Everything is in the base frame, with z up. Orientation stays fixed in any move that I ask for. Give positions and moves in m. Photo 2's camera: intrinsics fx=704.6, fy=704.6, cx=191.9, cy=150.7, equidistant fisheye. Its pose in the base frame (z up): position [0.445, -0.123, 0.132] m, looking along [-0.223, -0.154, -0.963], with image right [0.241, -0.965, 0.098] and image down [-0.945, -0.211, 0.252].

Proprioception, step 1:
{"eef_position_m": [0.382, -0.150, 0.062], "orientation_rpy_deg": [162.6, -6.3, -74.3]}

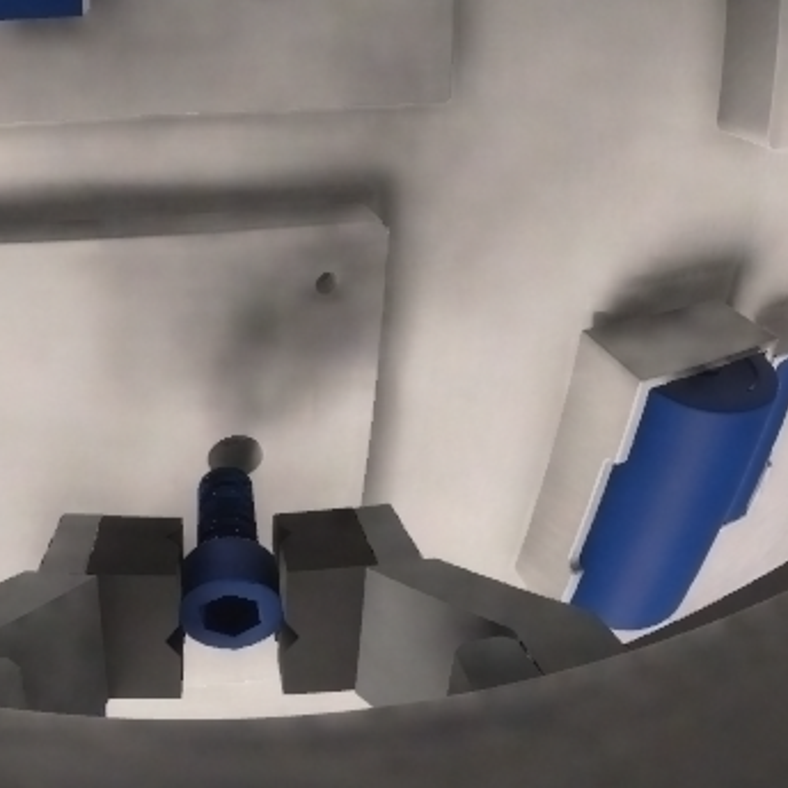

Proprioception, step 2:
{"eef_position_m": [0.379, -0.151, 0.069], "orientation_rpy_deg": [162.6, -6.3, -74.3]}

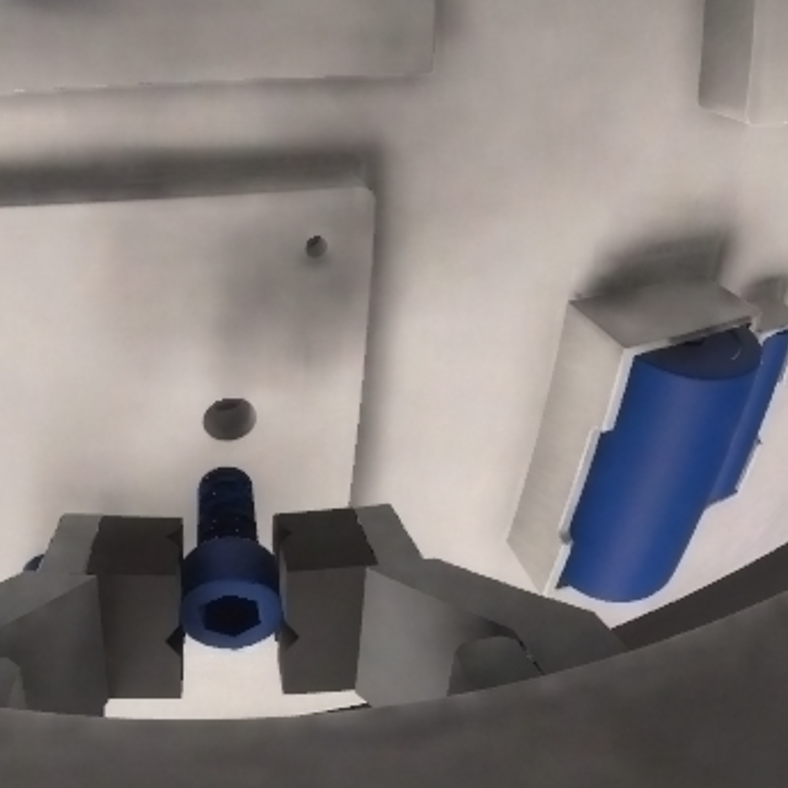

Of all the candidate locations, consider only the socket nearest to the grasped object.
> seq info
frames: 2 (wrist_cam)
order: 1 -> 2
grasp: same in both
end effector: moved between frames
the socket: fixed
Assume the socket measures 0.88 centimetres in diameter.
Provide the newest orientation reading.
[162.6, -6.3, -74.3]
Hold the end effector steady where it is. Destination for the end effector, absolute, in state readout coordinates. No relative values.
[0.379, -0.151, 0.069]
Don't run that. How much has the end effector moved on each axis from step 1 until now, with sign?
[-0.003, -0.001, 0.007]
